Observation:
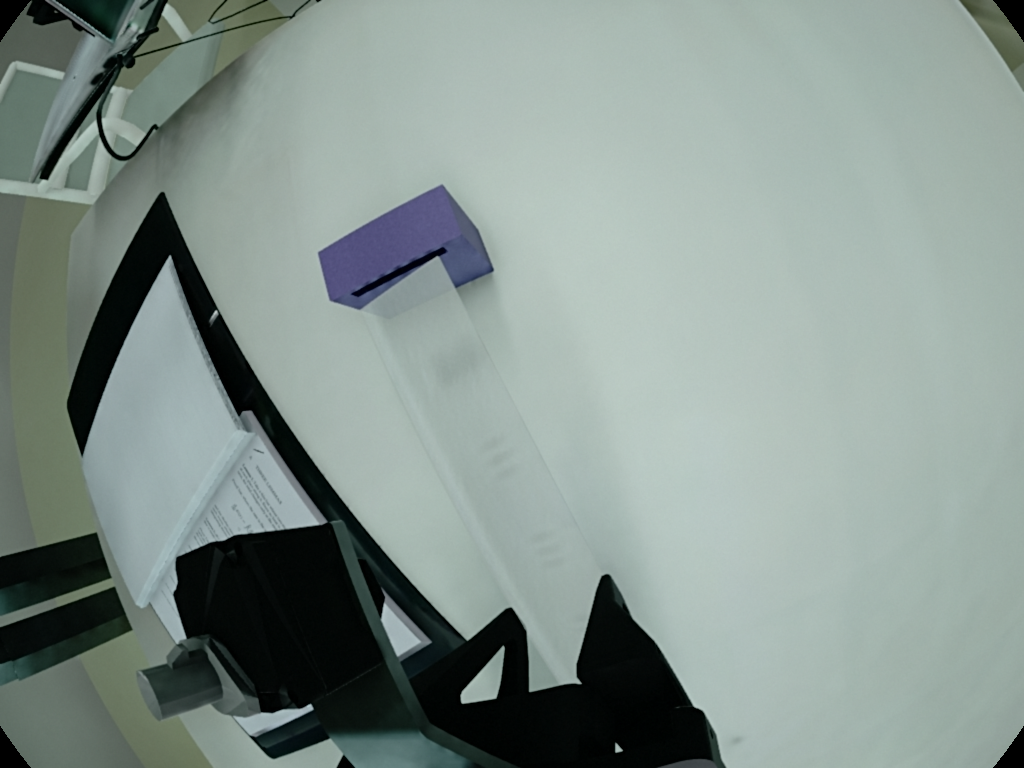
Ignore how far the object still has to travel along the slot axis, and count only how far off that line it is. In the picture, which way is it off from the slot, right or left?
left
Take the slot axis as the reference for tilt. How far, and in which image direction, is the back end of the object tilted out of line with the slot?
7° to the right
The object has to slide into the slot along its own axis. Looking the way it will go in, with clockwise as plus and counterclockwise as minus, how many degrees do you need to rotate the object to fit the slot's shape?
+4°
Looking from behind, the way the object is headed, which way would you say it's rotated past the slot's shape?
Counterclockwise.
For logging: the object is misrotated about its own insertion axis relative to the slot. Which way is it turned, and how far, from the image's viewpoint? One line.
counterclockwise 4 degrees
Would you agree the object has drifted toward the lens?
Yes
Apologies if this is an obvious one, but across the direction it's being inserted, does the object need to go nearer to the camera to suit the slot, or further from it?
further
